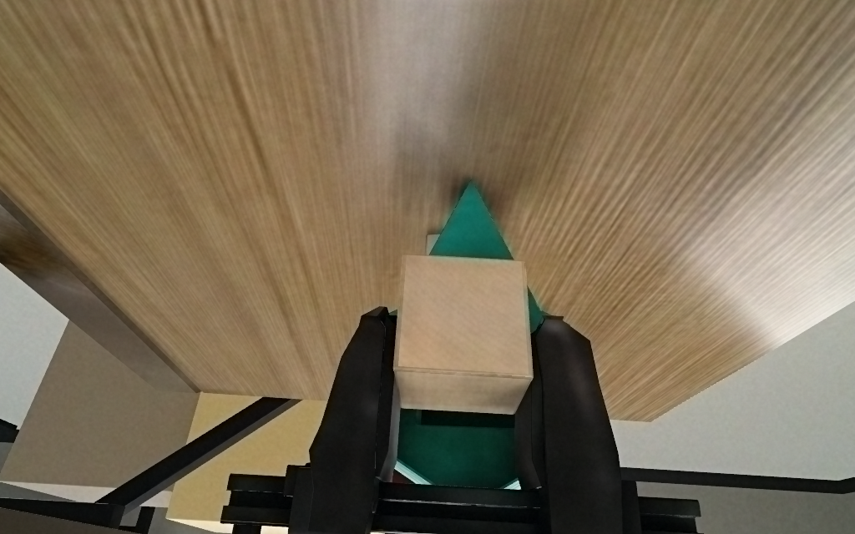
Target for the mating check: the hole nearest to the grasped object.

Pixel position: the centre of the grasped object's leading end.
x=458, y=359
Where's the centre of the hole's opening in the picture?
x=469, y=376
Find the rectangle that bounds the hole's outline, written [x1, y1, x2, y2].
[414, 330, 523, 428]
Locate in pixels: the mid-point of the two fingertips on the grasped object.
x=461, y=326
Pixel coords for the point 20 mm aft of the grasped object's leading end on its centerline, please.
x=463, y=329
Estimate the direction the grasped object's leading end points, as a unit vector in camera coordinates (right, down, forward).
[-0.01, 0.52, 0.85]
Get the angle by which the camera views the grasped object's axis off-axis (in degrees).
22°
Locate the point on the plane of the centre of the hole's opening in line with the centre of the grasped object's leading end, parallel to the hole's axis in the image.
x=459, y=381
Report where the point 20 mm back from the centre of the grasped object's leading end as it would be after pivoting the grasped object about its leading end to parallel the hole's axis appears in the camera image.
x=457, y=329
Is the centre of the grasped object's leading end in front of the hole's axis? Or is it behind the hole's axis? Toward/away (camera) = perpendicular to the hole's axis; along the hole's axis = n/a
In front
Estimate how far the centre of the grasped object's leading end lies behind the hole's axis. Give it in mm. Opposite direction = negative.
-1.6
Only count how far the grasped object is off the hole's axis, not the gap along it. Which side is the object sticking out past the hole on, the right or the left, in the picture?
left
